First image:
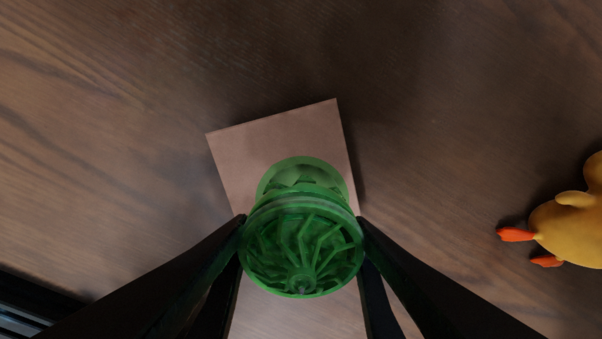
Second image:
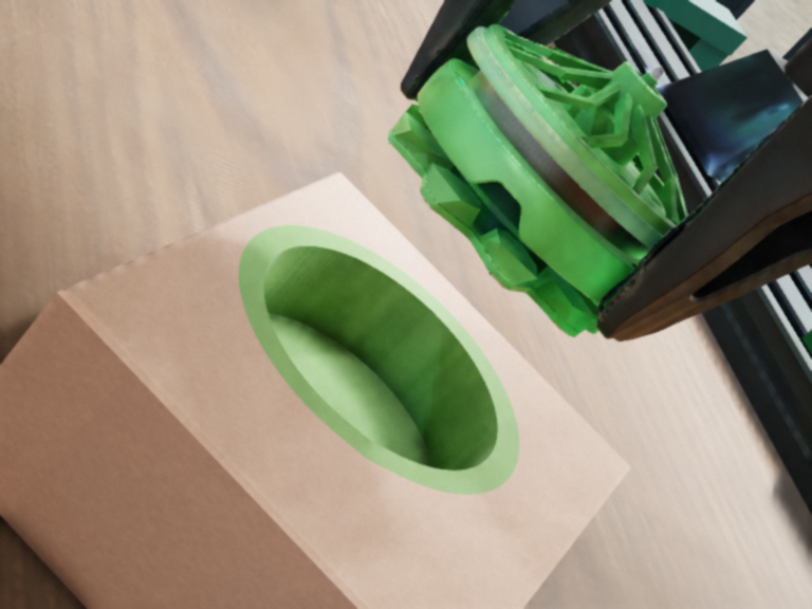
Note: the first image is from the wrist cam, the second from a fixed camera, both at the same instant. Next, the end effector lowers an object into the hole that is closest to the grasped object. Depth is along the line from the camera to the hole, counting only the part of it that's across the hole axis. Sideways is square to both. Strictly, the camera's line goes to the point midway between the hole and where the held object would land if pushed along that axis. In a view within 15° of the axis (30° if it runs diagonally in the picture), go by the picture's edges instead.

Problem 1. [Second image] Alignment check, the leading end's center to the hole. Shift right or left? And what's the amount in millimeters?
right, 1.1 mm

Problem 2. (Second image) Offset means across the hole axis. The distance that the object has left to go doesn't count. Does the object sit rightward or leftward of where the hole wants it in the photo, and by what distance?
Leftward, 1.1 mm

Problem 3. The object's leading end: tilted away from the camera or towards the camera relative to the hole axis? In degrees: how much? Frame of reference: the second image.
towards, 11°

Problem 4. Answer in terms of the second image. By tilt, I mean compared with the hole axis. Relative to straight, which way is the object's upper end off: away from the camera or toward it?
Its upper end is off away from the camera.

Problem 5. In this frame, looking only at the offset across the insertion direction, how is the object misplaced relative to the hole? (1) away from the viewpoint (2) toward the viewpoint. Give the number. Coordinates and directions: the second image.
2

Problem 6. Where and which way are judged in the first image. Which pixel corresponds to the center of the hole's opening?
(301, 202)

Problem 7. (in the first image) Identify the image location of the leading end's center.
(301, 219)

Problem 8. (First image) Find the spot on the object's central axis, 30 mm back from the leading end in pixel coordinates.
(301, 271)

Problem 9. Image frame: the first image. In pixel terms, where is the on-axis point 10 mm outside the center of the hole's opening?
(301, 208)

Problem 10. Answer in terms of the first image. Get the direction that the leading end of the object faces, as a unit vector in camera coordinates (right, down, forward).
[0.00, -0.41, 0.91]

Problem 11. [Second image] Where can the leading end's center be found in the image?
(491, 230)

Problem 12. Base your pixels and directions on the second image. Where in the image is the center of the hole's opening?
(384, 354)

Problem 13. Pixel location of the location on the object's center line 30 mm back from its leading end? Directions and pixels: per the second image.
(623, 105)

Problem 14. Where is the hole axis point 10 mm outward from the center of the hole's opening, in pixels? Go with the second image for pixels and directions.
(418, 317)

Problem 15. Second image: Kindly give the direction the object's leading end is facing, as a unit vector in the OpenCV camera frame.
[-0.70, 0.66, 0.27]

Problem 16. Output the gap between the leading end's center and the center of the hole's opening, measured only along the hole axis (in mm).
33.0 mm

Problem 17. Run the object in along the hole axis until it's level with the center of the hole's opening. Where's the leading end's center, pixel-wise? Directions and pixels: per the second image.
(372, 357)

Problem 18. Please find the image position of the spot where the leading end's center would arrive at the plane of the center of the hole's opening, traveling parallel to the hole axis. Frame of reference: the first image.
(301, 196)

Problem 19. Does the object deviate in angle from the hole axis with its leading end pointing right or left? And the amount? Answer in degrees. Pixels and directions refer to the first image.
left, 1°
